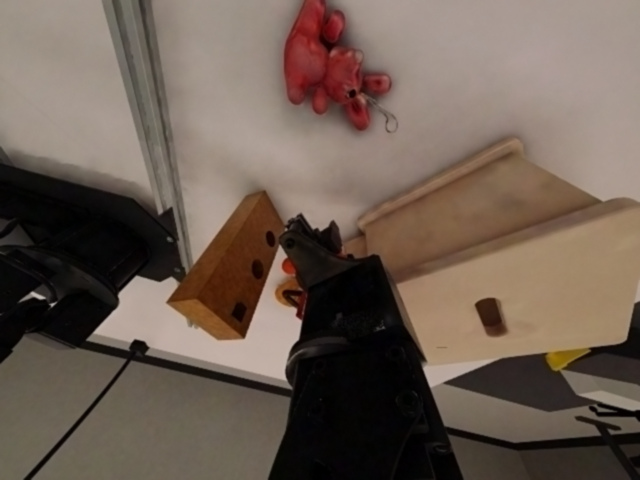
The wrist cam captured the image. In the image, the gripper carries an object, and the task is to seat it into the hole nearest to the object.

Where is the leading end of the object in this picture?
(282, 268)
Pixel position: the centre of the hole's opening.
(257, 269)
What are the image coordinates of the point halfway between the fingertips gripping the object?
(332, 247)
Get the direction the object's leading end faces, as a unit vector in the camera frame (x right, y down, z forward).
[-0.91, 0.33, 0.27]
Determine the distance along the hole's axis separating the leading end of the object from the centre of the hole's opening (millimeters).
24.7 mm
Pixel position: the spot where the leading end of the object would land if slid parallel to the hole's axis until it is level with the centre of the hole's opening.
(259, 271)
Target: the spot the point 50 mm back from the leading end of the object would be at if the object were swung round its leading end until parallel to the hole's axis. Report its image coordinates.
(335, 260)
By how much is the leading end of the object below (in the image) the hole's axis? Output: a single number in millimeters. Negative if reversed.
3.0
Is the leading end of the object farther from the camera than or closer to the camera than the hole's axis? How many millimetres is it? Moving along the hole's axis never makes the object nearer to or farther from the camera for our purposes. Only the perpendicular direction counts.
farther, 2.8 mm
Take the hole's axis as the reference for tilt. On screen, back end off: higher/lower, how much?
Higher, 9°
